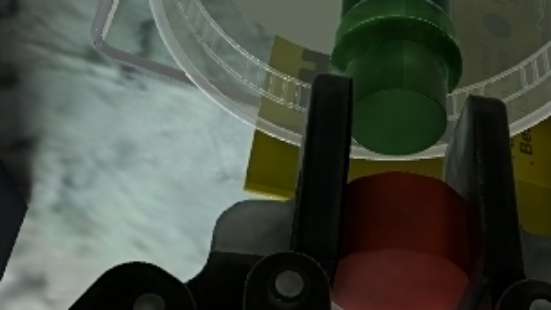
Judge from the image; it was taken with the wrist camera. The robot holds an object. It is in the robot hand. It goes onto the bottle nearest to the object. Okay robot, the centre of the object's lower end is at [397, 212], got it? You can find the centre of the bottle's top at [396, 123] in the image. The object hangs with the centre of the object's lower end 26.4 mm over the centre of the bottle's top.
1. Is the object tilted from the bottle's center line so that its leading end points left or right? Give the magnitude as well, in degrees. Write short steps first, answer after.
Leading end at [397, 212]
10 mm back along its center line: [397, 264]
If it were straight, that would be at [397, 264]
The difference has a component of 0.3 px right
At about 6.16 px/mm, that's 0.3 / 6.16 = 0.0 mm
Its rear end leans asin(0.0 / 10) = 0° that way
Answer: 0°
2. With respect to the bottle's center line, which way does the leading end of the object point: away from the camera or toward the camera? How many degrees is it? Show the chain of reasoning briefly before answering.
If it were straight, the object would be seen about 54° from end-on
It's seen about 54° from end-on
Its rear end leans 54 - 54 = 0°
Answer: 0°
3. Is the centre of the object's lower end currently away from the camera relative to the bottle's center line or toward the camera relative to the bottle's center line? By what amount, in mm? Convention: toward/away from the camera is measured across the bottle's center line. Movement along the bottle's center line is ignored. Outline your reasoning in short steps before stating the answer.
Leading end at [397, 212], bottle at [396, 123]
Gap along the axis ≈ 26.4 mm
Pushed straight on, it lands at [398, 98]
Its miss has a component of 25.6 px toward the camera
Scale that way ≈ 3.45 px/mm
Offset = 25.6 / 3.45 = 7.4 mm
Answer: 7.4 mm toward
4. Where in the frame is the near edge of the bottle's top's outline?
[396, 87]
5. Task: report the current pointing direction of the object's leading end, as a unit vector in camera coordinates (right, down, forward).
[0.01, -0.66, 0.75]
